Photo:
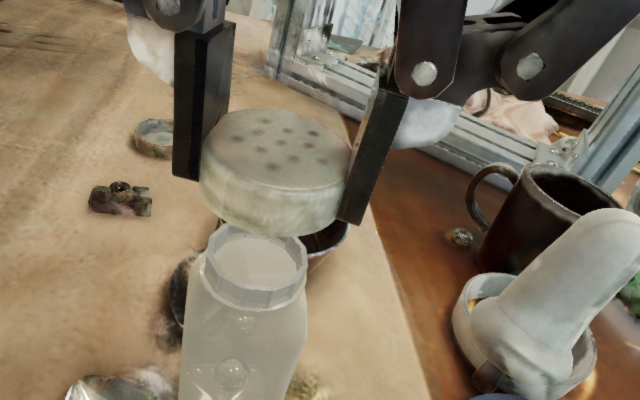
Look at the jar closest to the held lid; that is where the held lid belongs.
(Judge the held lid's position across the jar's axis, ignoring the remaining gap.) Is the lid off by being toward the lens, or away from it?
Toward the lens, 8 mm.
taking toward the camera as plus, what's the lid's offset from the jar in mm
+8 mm
